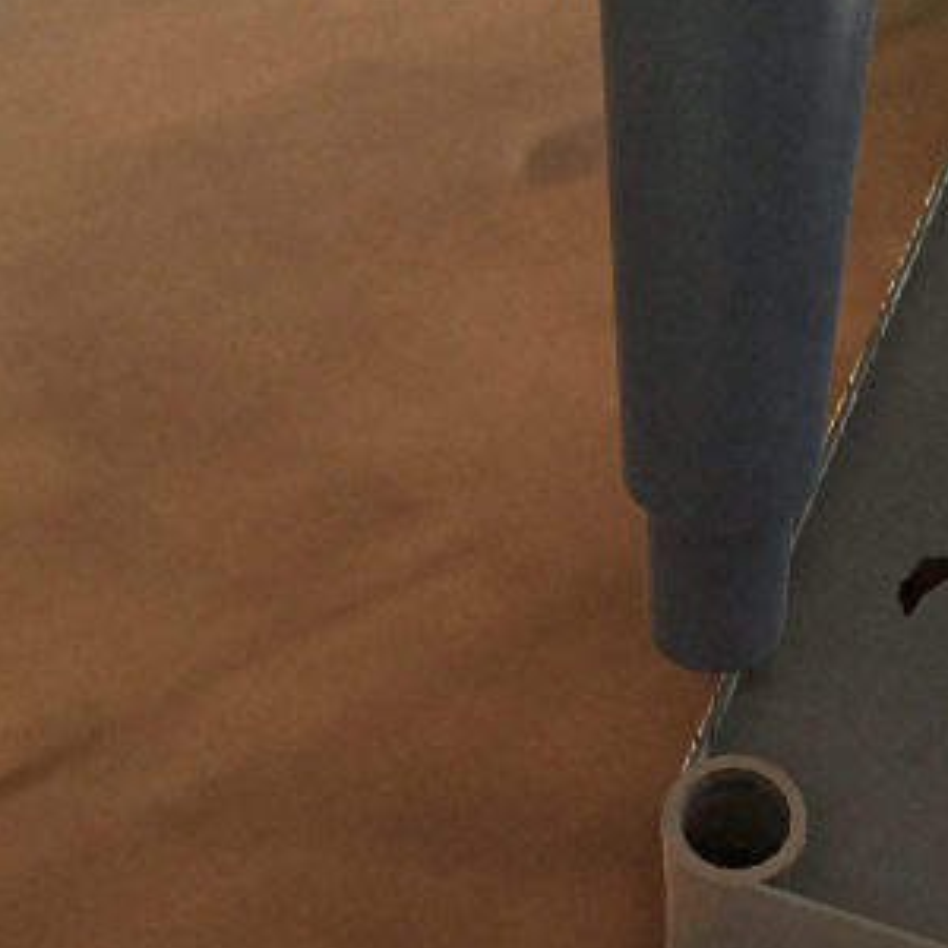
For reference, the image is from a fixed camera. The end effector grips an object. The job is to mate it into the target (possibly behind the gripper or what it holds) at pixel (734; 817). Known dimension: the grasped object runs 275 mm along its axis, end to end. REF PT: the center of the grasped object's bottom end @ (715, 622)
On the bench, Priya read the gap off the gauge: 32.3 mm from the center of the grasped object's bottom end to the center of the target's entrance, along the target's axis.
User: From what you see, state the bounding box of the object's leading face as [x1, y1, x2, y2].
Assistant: [647, 575, 782, 673]
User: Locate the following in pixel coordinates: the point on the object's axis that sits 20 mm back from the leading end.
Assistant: (721, 447)
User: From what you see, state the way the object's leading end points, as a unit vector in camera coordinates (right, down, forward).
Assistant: [-0.01, 0.66, 0.75]
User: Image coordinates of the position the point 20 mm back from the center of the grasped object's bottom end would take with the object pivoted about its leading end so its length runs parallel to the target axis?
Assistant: (717, 466)
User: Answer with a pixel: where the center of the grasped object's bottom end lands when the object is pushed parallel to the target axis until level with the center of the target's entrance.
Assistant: (712, 792)
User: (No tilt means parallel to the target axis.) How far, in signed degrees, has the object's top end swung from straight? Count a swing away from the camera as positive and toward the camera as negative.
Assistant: +6°
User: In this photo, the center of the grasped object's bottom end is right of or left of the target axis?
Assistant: Left
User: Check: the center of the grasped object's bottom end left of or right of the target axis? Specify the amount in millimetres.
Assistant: 3 mm left
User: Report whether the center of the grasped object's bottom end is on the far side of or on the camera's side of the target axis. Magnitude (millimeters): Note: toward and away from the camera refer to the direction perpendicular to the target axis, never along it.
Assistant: 3 mm to the far side
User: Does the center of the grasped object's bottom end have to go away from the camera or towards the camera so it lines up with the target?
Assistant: Towards
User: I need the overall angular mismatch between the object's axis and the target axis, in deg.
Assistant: 6
